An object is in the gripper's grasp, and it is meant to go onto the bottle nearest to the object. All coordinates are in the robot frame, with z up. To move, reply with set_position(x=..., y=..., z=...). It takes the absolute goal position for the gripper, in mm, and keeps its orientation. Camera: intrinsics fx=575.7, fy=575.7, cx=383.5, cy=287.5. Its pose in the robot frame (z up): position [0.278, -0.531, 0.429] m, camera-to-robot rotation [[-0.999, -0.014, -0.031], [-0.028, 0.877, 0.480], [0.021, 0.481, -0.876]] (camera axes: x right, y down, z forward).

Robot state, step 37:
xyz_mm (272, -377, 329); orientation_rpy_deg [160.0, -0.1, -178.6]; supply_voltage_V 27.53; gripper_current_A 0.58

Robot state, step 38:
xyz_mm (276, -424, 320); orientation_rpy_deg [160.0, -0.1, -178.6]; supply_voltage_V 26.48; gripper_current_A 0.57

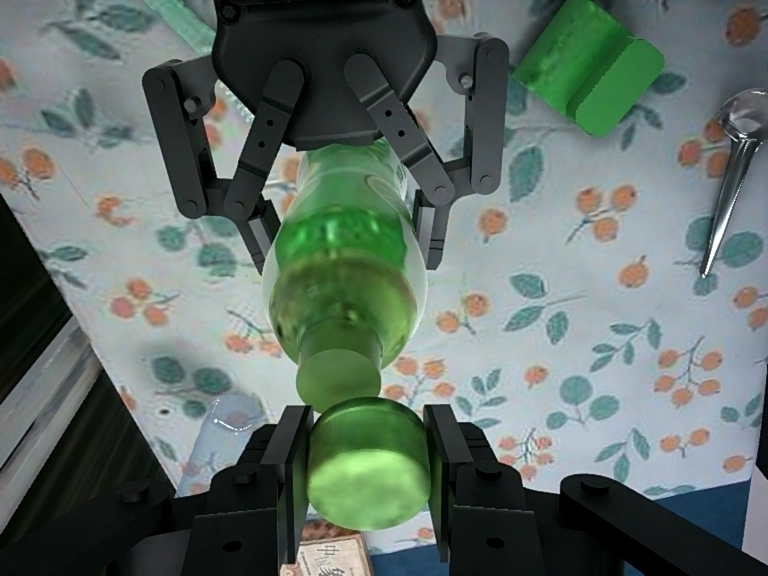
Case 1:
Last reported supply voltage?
26.48 V
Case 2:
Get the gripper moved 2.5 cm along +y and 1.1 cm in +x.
set_position(x=287, y=-399, z=320)
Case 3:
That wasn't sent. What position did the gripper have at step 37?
(272, -377, 329)
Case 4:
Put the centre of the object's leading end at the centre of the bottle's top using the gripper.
set_position(x=285, y=-424, z=297)
